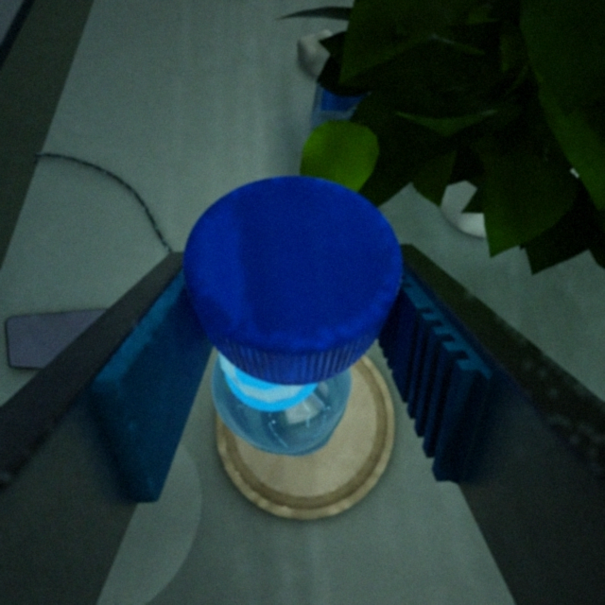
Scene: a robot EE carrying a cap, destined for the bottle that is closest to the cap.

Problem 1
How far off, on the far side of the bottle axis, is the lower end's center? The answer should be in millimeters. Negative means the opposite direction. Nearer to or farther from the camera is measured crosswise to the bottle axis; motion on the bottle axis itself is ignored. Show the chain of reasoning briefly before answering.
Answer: Lower end at (293, 302), bottle at (266, 343)
Gap along the axis ≈ 44.1 mm
Pushed straight on, it lands at (302, 355)
Its miss has a component of 22.3 px nearer to the camera
Scale that way ≈ 2.67 px/mm
Offset = 22.3 / 2.67 = 8.4 mm
=> -8.4

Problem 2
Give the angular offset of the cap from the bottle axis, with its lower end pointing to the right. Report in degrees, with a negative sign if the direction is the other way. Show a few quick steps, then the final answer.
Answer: Lower end at (293, 302)
20 mm back along its center line: (293, 248)
If it were straight, that would be at (285, 255)
The difference has a component of 9.8 px to the right
At about 5.42 px/mm, that's 9.8 / 5.42 = 1.8 mm
Its back end leans asin(1.8 / 20) = 5° that way, so its lower end points to the left
=> -5

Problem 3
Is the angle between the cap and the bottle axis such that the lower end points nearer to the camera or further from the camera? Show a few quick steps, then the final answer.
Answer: If it were straight, the cap would be seen about 26° from end-on
It's seen about 30° from end-on
Its back end leans 30 - 26 = 4° further from the camera, so its lower end points nearer to the camera
=> Nearer

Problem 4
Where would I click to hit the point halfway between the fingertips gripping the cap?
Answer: (293, 292)

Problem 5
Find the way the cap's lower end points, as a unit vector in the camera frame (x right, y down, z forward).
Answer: [-0.02, 0.50, 0.87]
